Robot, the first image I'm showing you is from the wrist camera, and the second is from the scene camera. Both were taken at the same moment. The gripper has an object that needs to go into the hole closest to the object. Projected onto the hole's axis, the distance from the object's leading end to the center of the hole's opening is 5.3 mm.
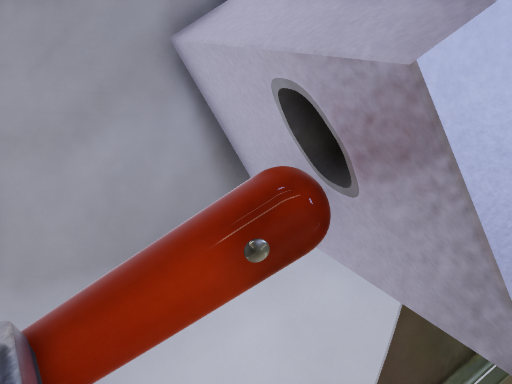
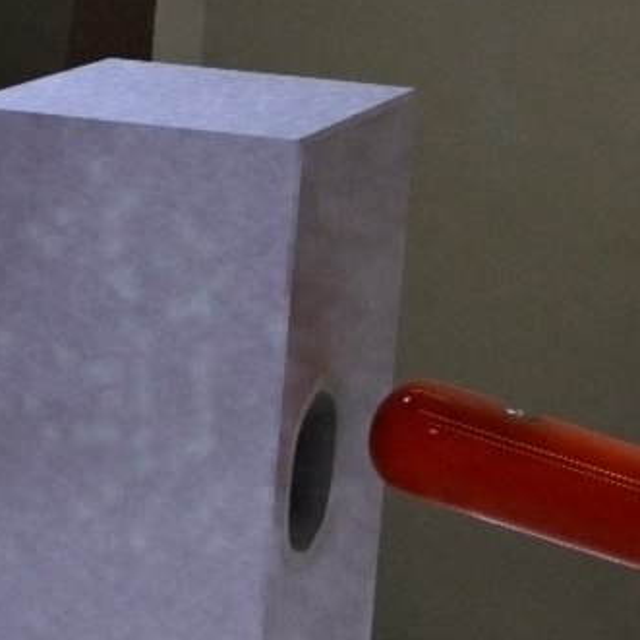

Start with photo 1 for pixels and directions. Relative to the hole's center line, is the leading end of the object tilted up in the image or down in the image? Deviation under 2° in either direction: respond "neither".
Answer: Down
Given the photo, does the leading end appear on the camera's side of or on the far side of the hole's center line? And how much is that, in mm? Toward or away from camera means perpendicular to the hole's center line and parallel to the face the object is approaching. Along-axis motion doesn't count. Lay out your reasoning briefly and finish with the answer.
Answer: Photo 1: leading end at (322, 188), hole at (314, 139)
Photo 2: leading end at (372, 419), hole at (312, 472)
Let g be the gap along the axis, d the offset away from photo 1's camera, and s the offset downward in photo 1
s ≈ 8.7 mm
In photo 1 it looks 4.3 mm out along the axis: 0.94 g + 0.33 d - 0.01 s = 4.3
In photo 2 it looks -7.1 mm across the axis (down is positive): 0.77 d - 0.64 s = -7.1
Solving: g = 5.4 mm, d = -2.0 mm
=> Camera's side, 2.0 mm
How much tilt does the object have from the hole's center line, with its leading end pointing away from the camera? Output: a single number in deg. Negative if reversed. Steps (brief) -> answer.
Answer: If it were straight, the object would be seen about 73° from end-on
It's seen about 84° from end-on
Its rear end leans 84 - 73 = 11° away from the camera, so its leading end points towards the camera
=> -11
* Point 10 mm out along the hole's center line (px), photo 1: (274, 168)
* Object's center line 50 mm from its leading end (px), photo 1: (99, 328)
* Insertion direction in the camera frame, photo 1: [0.79, -0.58, 0.21]
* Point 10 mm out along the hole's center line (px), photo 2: (395, 482)
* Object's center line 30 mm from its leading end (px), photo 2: (614, 501)
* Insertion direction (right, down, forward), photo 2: [-0.94, -0.11, 0.31]
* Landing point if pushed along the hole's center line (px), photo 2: (329, 414)
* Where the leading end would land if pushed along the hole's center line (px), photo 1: (343, 172)
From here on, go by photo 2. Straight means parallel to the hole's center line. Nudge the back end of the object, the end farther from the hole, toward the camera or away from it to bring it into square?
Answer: Toward the camera
